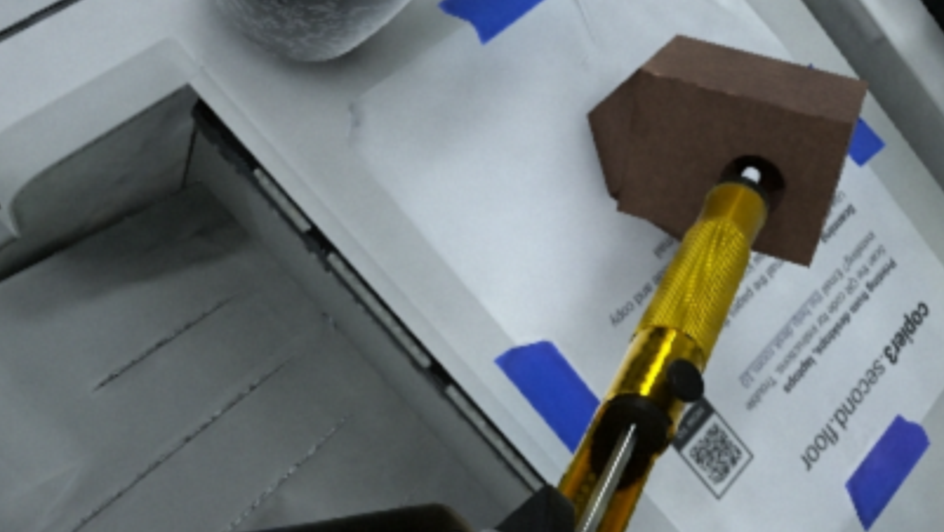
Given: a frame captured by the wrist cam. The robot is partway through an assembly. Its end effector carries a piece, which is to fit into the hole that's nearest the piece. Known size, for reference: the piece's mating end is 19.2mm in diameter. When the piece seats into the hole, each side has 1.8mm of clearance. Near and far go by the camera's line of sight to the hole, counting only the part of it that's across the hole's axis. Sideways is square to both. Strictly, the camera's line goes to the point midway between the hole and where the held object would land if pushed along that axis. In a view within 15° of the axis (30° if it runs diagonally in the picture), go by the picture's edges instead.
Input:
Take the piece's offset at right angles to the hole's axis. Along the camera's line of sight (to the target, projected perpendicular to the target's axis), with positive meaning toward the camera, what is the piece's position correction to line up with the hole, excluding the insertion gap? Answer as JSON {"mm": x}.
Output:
{"mm": -8.5}
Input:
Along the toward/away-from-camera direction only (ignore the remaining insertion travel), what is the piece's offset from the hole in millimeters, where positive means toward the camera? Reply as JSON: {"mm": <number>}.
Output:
{"mm": 8.5}
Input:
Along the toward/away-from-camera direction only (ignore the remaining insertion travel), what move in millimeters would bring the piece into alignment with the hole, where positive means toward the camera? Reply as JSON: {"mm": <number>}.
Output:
{"mm": -8.5}
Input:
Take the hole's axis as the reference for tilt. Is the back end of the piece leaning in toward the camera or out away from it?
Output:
away
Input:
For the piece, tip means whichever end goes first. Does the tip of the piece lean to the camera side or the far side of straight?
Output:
It leans to the camera side, by 6°.
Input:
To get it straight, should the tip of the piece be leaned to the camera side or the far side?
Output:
Lean it 6° to the far side.
